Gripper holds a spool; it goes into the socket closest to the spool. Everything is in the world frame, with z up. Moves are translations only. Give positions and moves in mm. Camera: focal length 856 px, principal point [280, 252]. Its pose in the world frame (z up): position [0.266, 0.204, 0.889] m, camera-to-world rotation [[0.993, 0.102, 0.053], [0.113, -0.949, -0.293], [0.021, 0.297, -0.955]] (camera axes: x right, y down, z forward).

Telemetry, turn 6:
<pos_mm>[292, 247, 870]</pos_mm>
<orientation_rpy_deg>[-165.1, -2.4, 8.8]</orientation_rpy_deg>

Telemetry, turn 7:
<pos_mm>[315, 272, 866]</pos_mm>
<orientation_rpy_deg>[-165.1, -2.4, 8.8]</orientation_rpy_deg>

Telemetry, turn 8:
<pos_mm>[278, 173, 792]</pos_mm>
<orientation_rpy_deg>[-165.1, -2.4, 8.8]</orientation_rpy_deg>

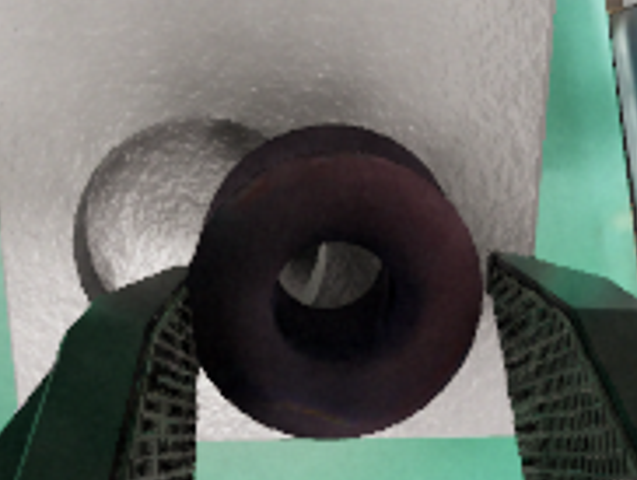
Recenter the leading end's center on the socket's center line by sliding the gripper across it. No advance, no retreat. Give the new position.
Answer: [261, 168, 792]

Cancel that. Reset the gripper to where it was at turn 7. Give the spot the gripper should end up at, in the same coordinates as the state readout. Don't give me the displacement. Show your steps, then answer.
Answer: Now at [278, 173, 792]
Move by [37, 99, 74]
x: 278 + 37 = 315
y: 173 + 99 = 272
z: 792 + 74 = 866
So: [315, 272, 866]

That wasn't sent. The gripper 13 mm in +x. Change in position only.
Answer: [13, 0, 0]
